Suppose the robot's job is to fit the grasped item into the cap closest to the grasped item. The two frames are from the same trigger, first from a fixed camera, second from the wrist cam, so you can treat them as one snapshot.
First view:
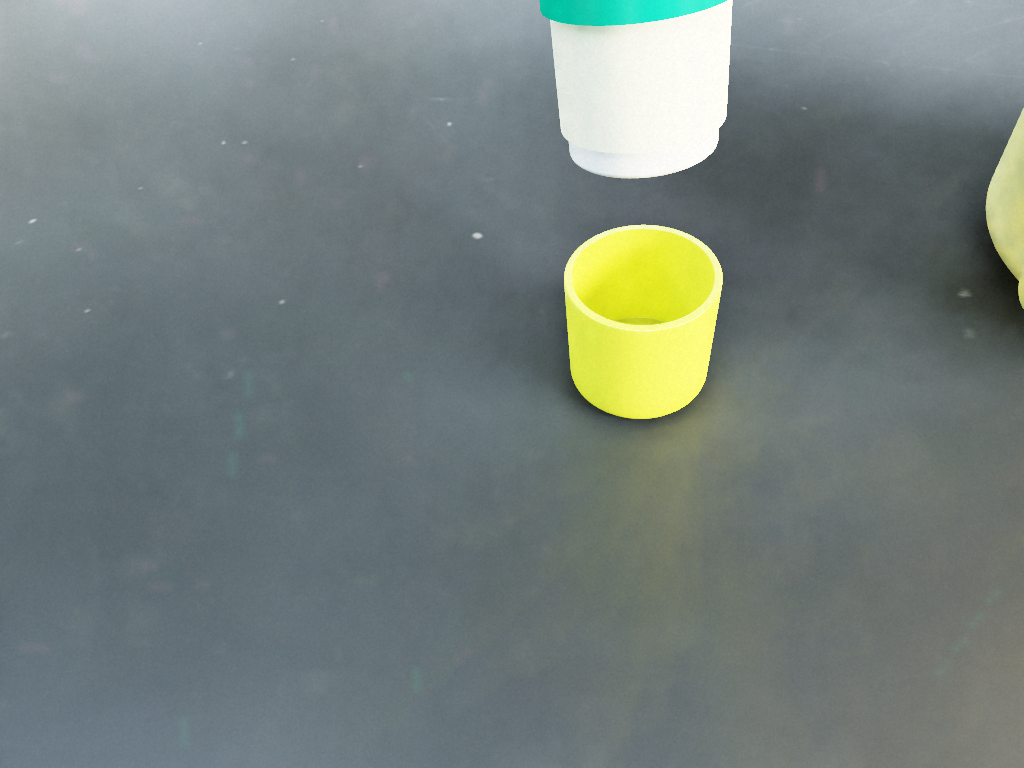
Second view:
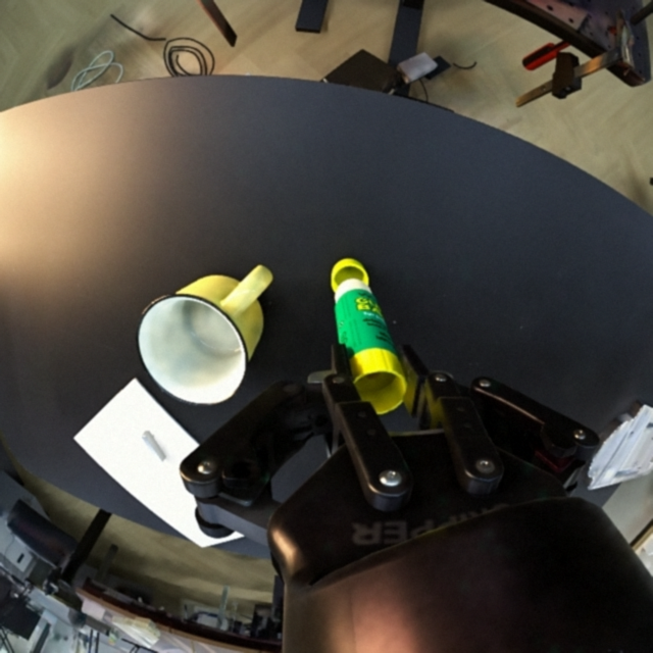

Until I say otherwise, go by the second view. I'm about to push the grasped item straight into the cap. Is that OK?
Not yet. Tilt the grasped item's back end 4 deg left and 10 deg up in the image, pivoting on its leading end. Shift the grasped item 1.0 mm left and 2.7 mm up in the image. Then push it straight in.
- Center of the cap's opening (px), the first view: [642, 274]
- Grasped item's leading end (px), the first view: [642, 147]
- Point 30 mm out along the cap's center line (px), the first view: [648, 137]
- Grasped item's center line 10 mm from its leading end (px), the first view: [641, 87]
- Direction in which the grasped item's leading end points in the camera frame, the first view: [0.14, 0.75, 0.64]
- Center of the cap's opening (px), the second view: [349, 282]
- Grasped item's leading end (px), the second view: [352, 293]
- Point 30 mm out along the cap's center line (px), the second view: [351, 291]
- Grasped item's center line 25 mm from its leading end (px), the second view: [356, 309]
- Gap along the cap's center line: 26.3 mm
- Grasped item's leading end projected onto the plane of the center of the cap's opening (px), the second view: [351, 285]
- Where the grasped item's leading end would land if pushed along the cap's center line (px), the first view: [637, 264]
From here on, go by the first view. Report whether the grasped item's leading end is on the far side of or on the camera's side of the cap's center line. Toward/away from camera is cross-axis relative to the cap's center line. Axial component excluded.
Far side
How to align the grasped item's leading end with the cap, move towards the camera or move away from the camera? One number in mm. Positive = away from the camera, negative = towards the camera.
-2.7
